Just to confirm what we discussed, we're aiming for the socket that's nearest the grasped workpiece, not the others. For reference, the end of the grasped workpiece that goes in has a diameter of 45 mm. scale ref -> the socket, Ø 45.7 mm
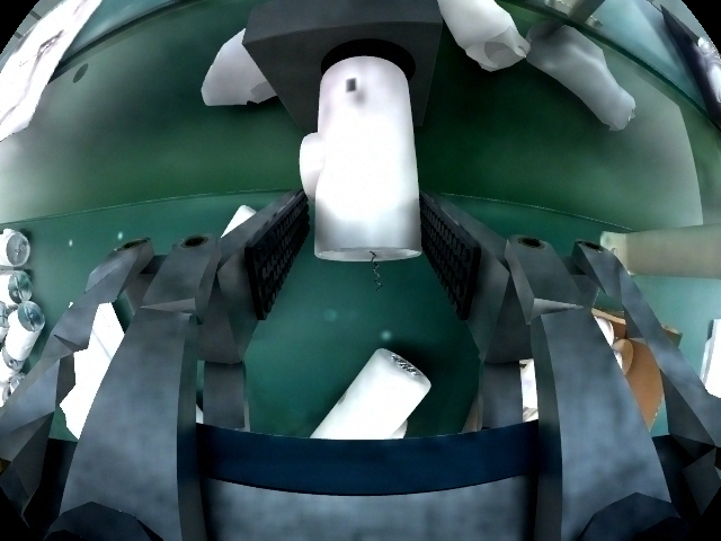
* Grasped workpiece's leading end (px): [363, 82]
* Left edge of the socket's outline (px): [327, 71]
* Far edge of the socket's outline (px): [368, 91]
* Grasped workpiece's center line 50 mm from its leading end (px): [366, 164]
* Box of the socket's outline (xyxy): [327, 43, 409, 91]
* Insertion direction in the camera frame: [-0.01, -1.00, -0.01]
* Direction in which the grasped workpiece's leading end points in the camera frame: [-0.02, -1.00, 0.08]
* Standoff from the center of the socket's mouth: 14.8 mm
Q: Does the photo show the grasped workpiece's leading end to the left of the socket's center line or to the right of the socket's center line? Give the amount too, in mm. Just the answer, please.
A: Left, 2.4 mm
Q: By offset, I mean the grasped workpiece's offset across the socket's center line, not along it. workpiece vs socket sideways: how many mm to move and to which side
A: 2.4 mm, right
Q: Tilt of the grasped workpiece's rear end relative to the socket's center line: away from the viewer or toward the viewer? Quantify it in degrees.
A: Toward, 4.9 deg
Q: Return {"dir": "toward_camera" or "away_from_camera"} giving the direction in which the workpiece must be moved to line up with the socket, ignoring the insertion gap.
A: {"dir": "away_from_camera"}
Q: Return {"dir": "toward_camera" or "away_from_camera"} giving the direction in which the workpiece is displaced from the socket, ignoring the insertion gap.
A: {"dir": "toward_camera"}
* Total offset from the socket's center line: 7.1 mm
